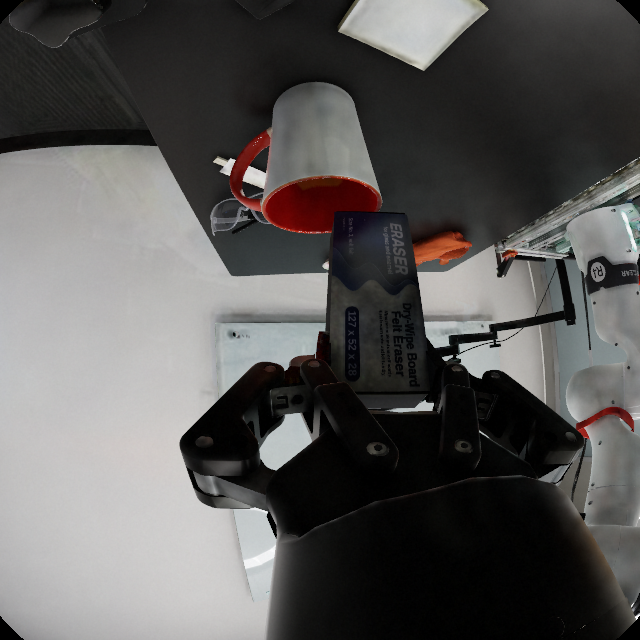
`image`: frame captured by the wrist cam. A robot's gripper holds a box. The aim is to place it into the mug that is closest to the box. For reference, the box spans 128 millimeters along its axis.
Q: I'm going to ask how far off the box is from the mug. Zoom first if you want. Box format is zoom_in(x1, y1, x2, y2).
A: zoom_in(180, 110, 500, 430)
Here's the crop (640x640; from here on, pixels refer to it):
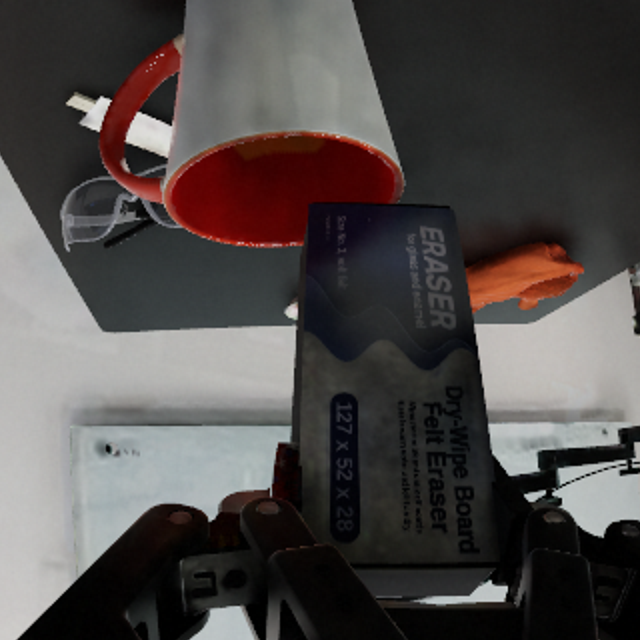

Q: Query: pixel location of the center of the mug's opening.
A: [284, 199]

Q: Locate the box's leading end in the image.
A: [373, 231]

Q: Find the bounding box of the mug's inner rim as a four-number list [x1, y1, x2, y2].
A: [170, 136, 397, 244]

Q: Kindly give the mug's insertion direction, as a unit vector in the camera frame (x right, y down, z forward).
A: [-0.06, -0.99, 0.13]

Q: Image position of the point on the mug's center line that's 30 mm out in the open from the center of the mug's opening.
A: [290, 273]

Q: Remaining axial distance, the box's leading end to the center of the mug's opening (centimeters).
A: 1.5 cm

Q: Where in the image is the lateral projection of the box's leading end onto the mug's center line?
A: [287, 234]

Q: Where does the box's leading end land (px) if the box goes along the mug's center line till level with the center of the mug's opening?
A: [368, 196]

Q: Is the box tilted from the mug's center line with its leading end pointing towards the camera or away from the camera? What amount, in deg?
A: 24 degrees away

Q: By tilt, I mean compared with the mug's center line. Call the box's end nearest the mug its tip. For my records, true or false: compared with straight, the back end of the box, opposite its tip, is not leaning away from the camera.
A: True

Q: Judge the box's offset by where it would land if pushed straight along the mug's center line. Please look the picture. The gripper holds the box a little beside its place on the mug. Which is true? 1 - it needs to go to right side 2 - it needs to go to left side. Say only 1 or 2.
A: 2

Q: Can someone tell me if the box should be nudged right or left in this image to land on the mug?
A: It should be nudged left.

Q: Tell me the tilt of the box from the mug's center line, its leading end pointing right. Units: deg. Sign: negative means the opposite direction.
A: 2

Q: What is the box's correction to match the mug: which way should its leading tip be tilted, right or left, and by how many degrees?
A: Left, 2 degrees

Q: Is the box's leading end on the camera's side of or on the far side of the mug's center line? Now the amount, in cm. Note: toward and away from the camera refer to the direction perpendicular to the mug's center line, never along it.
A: 0.4 cm to the far side

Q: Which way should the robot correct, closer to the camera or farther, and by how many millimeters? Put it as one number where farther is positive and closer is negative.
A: -4 mm

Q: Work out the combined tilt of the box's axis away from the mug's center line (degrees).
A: 24
